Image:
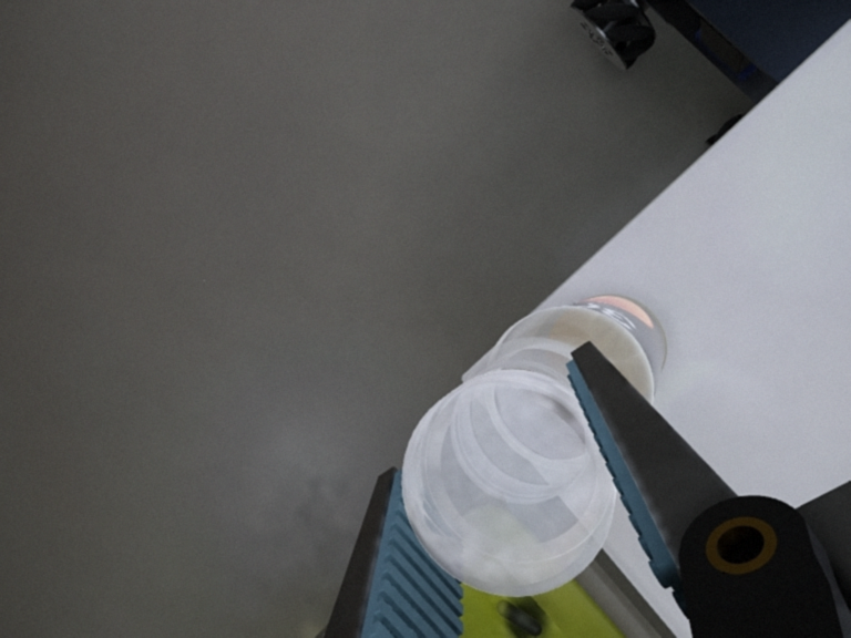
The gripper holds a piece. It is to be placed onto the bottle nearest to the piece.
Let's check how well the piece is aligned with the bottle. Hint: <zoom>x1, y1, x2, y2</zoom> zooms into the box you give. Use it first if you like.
<zoom>370, 268, 740, 638</zoom>
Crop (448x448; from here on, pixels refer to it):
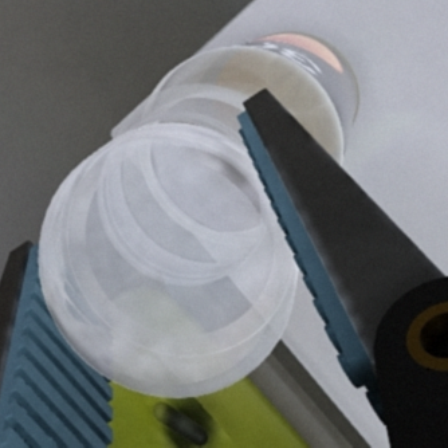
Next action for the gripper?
Tilt the piece's tail end 8° left and 7° down in the image, pivoting on its leading end. Move the piece 2 mm left and 4 mm up in the image. Then guide it straight on.
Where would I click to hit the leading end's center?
[175, 239]
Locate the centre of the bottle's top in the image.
[179, 199]
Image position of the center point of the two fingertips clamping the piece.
[168, 226]
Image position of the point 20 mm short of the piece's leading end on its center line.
[158, 267]
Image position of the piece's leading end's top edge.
[179, 122]
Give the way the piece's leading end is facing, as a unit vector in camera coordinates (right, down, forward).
[0.29, 0.04, 0.96]
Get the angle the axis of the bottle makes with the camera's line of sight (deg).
22°
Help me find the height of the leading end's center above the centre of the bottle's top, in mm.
10 mm
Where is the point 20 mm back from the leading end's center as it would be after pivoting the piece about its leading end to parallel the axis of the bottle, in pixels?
[139, 280]
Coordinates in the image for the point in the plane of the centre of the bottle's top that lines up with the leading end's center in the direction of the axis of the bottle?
[190, 223]
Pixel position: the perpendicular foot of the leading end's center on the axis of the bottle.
[163, 213]
